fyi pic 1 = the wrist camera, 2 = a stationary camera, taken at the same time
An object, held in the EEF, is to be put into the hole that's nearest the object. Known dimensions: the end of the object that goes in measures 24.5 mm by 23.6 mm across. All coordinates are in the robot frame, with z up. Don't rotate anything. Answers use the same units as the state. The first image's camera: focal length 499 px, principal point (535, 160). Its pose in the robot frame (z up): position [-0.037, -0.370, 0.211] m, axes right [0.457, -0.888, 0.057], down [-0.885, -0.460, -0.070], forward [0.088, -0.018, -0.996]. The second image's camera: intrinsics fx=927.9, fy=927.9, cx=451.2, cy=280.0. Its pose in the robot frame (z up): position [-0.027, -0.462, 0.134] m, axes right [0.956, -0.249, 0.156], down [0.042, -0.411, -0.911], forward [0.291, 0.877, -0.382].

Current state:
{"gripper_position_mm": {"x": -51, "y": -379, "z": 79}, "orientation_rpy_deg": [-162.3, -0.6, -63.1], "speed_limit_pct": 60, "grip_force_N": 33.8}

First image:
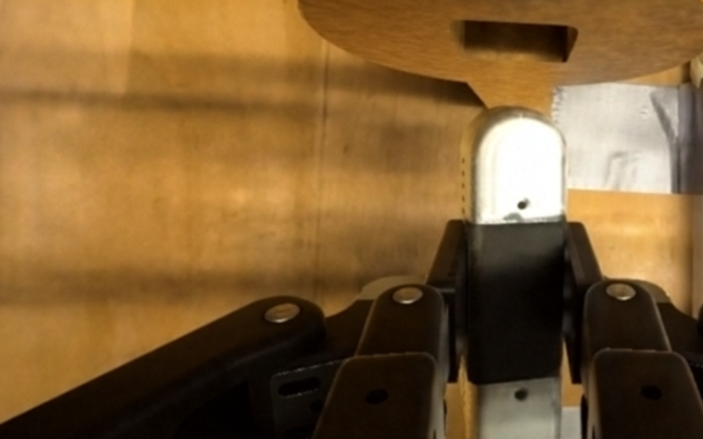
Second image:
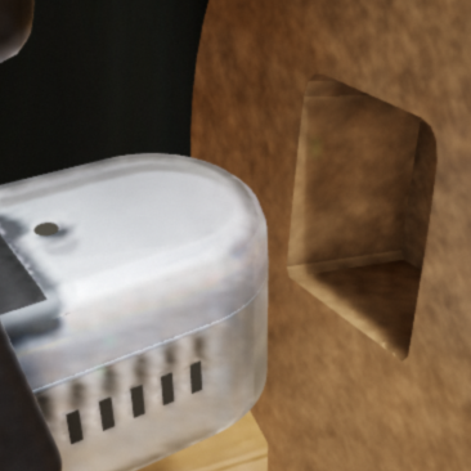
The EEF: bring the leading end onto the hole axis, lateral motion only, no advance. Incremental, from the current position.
{"x": 0, "y": 0, "z": 5}
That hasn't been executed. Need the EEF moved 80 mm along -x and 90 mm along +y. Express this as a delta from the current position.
{"x": -80, "y": 90, "z": 0}
